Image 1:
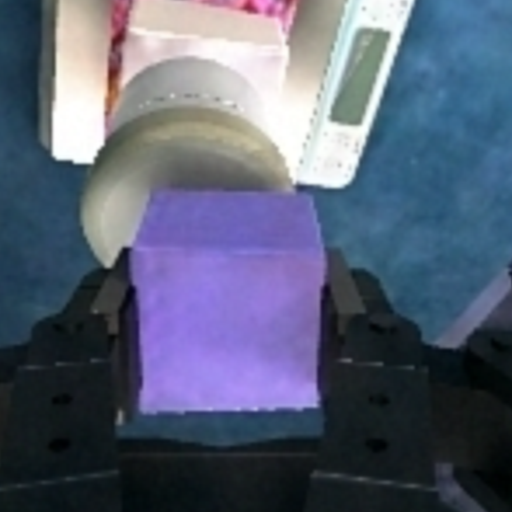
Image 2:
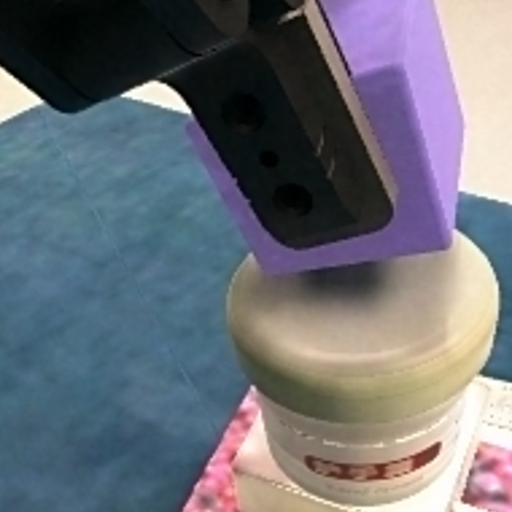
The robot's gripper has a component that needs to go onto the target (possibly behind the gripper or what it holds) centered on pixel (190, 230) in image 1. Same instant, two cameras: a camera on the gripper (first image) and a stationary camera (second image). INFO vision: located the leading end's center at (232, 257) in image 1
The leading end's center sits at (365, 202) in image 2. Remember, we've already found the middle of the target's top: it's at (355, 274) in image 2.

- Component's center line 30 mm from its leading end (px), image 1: (230, 323)
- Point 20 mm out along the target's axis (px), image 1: (190, 284)
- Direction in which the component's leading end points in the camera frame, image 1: [-0.02, -0.38, 0.92]
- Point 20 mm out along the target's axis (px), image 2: (353, 190)
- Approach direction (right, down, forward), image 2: [0.19, 0.67, 0.72]
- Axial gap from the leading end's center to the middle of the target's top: 0.0105 m
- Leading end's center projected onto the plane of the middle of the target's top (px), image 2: (366, 244)
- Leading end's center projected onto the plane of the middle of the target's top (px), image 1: (230, 230)
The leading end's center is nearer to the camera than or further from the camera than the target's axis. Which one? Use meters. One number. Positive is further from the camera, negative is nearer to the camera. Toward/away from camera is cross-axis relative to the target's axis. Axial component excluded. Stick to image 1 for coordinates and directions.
+0.0006
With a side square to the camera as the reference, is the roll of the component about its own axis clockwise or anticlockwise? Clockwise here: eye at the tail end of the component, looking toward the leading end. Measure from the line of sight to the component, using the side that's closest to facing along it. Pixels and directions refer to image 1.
Anticlockwise
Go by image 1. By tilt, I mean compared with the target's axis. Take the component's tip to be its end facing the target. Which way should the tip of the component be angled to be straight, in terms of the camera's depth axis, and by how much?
Toward the camera, 15°
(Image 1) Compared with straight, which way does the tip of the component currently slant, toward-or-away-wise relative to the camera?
Away from the camera
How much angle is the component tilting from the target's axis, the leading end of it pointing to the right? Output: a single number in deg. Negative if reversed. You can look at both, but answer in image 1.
+3
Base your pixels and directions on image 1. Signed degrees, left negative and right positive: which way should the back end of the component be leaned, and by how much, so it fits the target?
+3°
